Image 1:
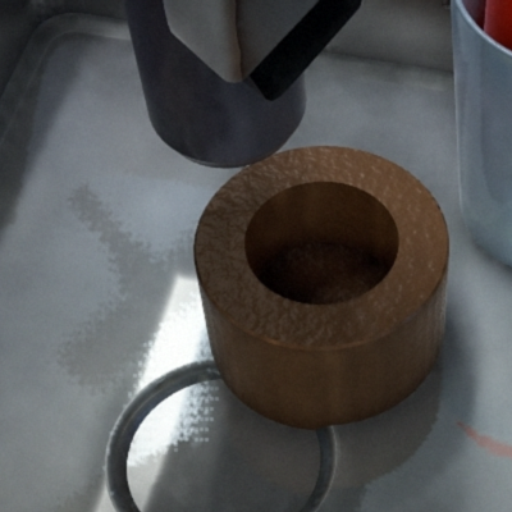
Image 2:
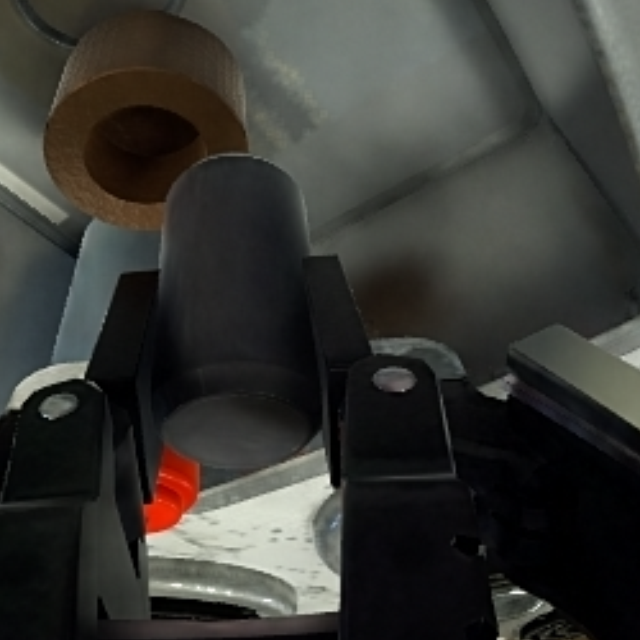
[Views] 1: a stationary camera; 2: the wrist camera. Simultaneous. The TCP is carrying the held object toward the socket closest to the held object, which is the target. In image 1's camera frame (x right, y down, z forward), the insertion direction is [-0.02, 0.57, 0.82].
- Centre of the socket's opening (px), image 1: (321, 241)
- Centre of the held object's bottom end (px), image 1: (229, 116)
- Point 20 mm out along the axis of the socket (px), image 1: (317, 171)
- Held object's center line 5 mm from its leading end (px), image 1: (227, 97)
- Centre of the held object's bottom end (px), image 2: (234, 199)
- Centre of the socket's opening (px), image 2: (144, 157)
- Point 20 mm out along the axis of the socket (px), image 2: (138, 216)
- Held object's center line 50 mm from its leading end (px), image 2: (237, 410)
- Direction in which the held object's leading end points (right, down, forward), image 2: [0.01, -0.77, 0.64]
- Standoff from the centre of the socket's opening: 20 mm
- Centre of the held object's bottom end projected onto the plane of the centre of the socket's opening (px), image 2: (232, 140)
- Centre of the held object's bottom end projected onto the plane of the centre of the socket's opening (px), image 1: (239, 187)
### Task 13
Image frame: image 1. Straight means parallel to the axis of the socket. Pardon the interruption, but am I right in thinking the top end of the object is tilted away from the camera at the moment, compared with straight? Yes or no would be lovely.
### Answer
No
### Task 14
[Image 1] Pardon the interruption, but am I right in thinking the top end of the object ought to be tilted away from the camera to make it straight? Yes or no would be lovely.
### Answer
Yes
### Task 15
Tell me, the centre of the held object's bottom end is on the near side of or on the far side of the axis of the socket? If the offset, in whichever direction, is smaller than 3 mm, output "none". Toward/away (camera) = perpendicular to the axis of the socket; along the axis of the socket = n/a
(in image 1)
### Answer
Far side
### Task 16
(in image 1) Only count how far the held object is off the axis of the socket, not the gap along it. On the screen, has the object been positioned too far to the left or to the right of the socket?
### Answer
It has been positioned too far to the left.
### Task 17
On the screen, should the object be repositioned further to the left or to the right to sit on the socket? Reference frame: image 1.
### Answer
It should be repositioned further to the right.
